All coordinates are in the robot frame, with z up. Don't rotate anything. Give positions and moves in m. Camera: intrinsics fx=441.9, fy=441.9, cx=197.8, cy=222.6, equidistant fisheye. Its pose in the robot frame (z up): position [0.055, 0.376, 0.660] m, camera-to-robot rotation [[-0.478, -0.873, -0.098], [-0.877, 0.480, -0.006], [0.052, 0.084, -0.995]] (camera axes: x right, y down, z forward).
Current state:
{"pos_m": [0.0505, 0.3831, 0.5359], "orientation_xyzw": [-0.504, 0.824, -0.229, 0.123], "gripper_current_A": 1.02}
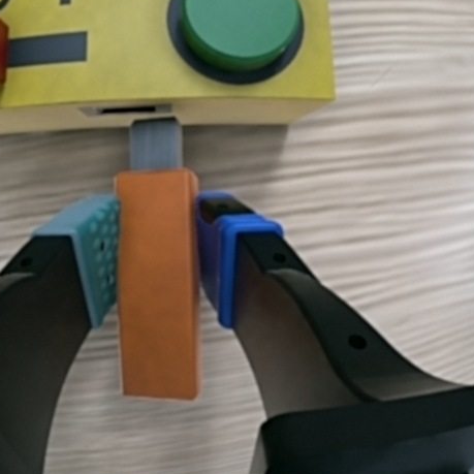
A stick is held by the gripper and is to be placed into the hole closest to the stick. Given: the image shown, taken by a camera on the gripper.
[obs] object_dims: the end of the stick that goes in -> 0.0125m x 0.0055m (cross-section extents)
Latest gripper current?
1.02 A

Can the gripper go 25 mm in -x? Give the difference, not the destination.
[-0.0250, 0.0000, 0.0000]
